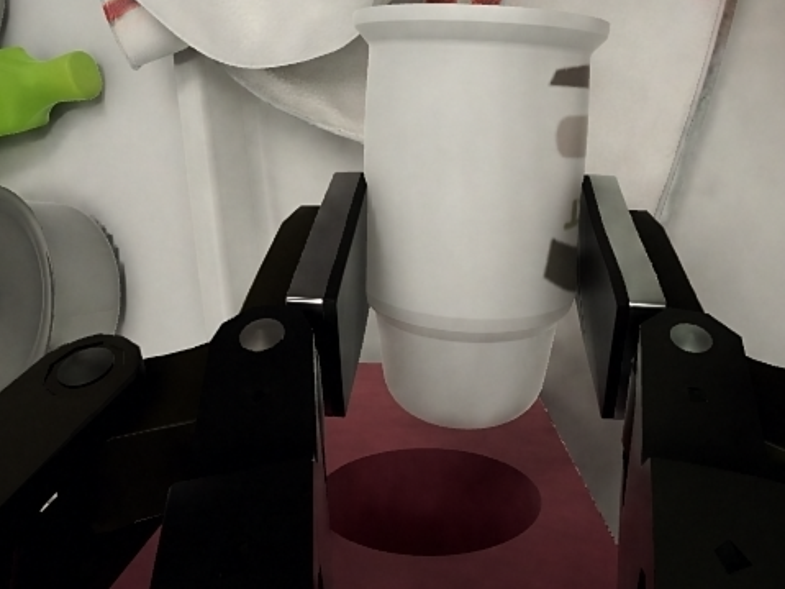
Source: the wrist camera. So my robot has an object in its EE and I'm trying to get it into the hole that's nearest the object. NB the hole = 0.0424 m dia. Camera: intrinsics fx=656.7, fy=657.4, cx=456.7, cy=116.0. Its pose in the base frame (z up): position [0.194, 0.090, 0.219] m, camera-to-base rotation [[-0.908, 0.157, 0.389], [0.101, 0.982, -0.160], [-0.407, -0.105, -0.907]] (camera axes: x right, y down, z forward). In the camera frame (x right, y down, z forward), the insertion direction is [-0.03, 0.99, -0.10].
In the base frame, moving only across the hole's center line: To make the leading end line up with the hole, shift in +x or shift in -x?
+x

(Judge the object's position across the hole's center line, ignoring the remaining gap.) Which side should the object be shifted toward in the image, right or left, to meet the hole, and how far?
Left, 6 mm

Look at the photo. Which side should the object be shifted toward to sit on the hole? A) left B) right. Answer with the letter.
A

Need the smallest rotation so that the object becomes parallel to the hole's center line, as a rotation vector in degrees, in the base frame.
[7, -1, 4]

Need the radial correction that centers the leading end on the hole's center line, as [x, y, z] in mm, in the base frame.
[6.8, -1.0, -1.0]

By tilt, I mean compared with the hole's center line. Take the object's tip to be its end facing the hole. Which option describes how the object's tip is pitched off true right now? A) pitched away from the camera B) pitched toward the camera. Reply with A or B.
A

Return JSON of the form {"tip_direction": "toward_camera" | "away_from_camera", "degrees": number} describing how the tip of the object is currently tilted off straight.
{"tip_direction": "away_from_camera", "degrees": 8}

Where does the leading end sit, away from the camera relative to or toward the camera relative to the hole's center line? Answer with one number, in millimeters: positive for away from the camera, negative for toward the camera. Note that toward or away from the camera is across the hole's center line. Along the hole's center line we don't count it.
-4

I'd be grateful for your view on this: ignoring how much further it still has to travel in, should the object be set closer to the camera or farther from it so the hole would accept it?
farther

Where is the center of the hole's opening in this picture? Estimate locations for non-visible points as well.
(428, 492)

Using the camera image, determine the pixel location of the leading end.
(462, 402)

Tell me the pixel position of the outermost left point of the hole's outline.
(316, 490)

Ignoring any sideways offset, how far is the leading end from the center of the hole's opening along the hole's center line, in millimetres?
18 mm

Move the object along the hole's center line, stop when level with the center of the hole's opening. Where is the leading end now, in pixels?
(459, 503)

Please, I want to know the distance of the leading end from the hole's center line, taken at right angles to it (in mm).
7 mm
